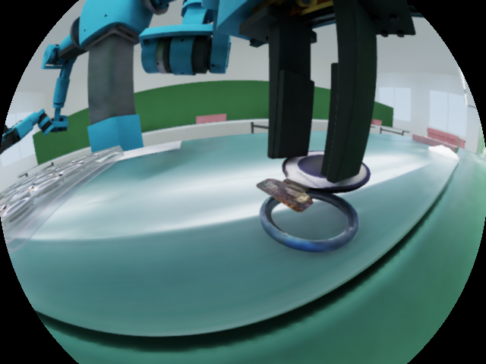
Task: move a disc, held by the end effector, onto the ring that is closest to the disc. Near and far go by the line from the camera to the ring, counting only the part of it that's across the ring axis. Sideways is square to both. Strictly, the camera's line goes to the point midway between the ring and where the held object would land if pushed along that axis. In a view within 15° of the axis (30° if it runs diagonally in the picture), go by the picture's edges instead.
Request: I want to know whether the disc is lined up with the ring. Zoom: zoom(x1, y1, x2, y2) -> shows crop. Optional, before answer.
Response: zoom(230, 90, 430, 290)
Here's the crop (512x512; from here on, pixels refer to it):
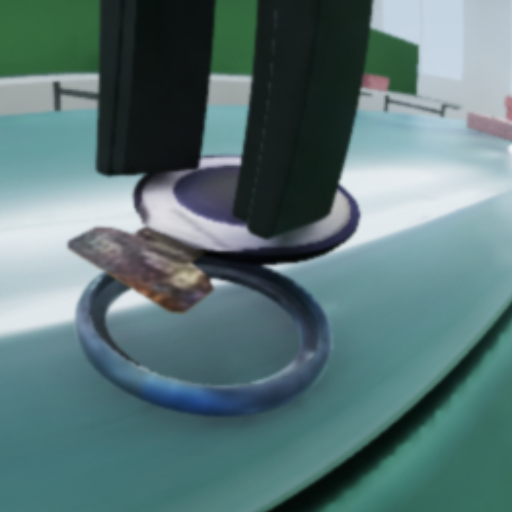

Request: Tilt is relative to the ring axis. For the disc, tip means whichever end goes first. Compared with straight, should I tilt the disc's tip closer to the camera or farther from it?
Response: Closer to the camera.
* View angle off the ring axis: 59°
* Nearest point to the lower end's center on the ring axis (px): (218, 224)

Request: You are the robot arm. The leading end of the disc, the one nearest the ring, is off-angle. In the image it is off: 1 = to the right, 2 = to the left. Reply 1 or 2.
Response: 1

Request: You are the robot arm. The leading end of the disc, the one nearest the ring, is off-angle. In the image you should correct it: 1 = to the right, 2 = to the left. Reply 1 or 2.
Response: 2

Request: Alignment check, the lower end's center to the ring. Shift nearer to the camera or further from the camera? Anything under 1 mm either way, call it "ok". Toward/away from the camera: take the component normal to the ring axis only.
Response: Nearer

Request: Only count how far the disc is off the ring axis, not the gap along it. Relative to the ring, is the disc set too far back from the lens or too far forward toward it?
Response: Too far back from the lens, 4 mm.
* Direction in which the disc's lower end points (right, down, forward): [0.14, 0.87, 0.47]
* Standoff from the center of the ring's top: 16 mm
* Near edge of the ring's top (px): (189, 393)
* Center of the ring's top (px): (207, 304)
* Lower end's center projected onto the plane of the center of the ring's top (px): (215, 295)
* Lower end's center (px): (226, 217)

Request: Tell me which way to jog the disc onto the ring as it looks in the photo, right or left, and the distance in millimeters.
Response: Left, 1 millimeter

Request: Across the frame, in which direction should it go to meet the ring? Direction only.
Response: left
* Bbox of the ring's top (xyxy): [76, 250, 332, 396]
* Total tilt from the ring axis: 8°
